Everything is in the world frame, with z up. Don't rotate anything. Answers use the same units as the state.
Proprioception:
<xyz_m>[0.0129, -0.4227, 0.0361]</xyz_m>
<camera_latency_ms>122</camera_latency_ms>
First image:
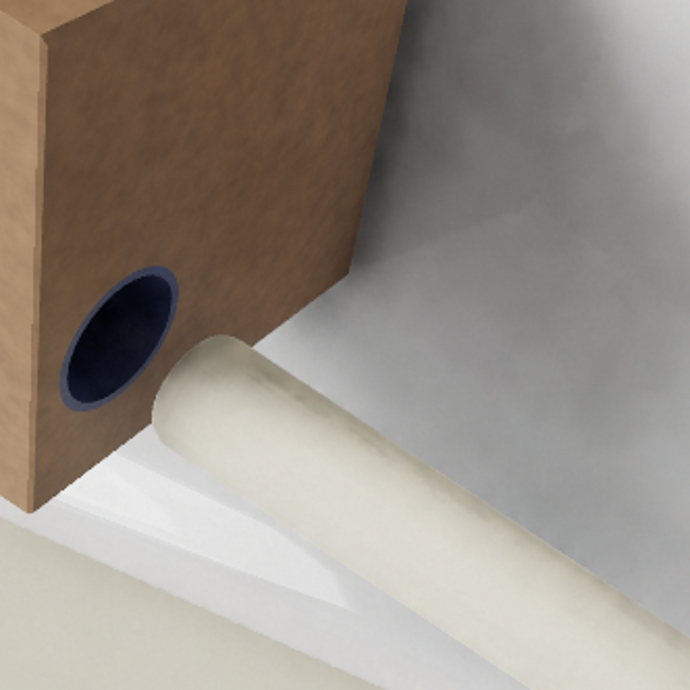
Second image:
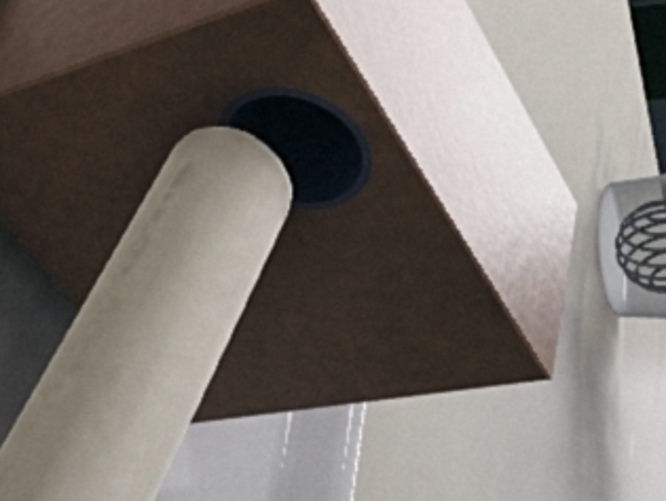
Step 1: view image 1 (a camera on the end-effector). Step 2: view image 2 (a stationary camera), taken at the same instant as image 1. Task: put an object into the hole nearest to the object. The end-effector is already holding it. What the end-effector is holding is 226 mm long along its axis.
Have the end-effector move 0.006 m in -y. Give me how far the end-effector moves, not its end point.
[0.0000, -0.0060, 0.0000]
